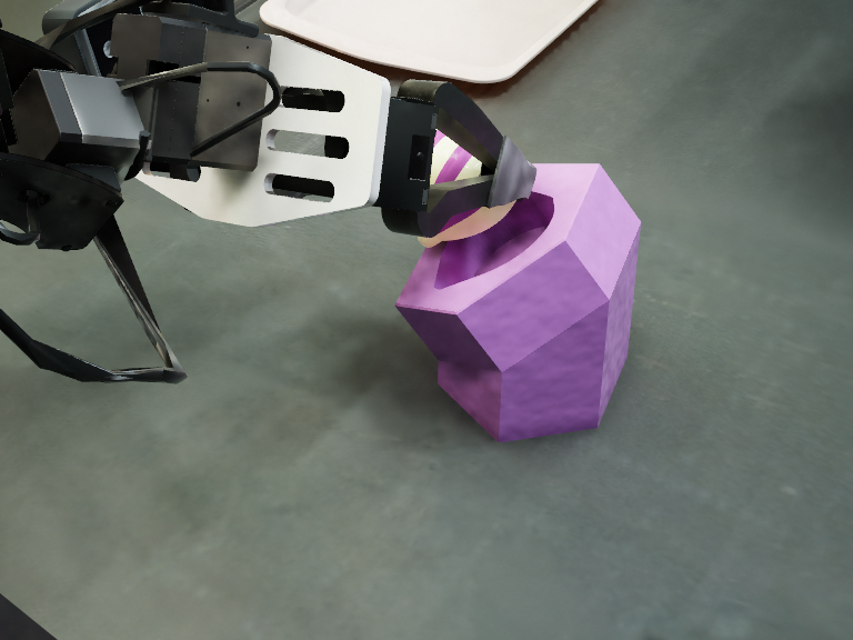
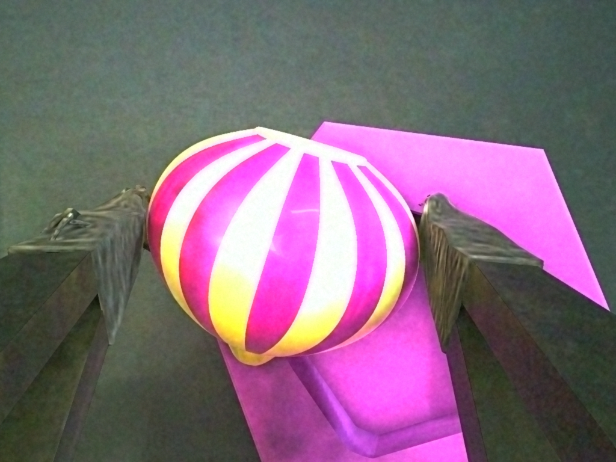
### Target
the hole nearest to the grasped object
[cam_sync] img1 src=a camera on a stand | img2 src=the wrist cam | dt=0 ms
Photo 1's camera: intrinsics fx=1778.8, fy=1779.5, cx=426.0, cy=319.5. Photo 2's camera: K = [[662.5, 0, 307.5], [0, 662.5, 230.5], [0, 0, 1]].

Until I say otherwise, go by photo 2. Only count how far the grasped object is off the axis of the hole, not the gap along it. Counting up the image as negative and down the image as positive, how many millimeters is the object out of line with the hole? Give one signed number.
-18 mm

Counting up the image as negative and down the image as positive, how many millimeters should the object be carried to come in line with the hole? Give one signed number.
+18 mm

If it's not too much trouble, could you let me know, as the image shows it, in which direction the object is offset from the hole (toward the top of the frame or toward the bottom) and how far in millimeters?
Toward the top of the frame, 18 mm

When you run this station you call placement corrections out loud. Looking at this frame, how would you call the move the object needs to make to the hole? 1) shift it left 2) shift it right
2

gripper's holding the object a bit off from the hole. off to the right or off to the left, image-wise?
to the left

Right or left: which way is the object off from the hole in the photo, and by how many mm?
Left, 24 mm

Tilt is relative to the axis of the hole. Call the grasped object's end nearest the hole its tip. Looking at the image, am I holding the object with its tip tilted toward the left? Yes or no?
Yes

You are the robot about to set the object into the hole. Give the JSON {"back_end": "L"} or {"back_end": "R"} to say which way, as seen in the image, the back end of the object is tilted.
{"back_end": "R"}

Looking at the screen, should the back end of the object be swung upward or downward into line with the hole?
upward
